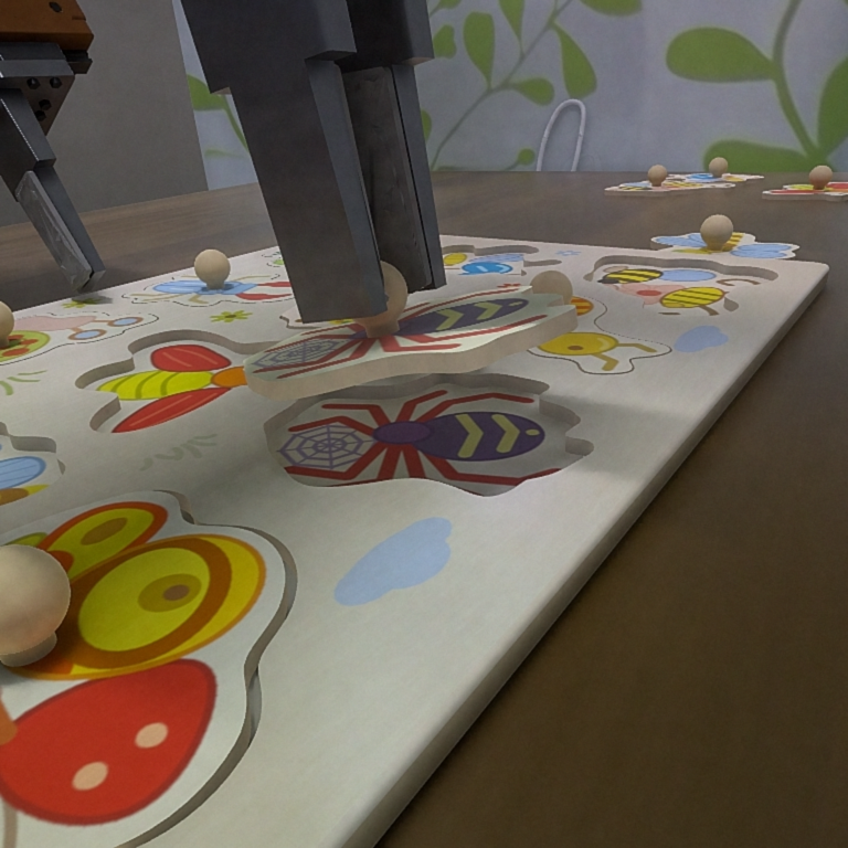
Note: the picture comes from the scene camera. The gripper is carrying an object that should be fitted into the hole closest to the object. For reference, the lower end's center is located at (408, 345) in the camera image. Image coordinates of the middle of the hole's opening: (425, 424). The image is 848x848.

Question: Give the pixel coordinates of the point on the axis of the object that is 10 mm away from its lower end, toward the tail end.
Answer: (396, 294)
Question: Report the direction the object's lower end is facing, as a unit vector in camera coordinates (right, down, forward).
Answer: [0.21, 0.93, 0.31]
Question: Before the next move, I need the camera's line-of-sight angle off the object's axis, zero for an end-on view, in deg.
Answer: 79
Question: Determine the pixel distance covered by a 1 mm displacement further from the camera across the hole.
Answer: 2.1
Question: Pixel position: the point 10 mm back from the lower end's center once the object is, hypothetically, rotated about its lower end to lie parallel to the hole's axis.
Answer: (405, 294)
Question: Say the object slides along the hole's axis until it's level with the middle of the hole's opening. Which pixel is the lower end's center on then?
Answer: (413, 424)
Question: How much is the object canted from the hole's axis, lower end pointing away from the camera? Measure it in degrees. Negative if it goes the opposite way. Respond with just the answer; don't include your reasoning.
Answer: -6
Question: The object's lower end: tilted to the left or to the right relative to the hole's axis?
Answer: right
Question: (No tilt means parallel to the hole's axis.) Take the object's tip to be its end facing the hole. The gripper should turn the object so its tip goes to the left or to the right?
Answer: So the tip goes to the left.
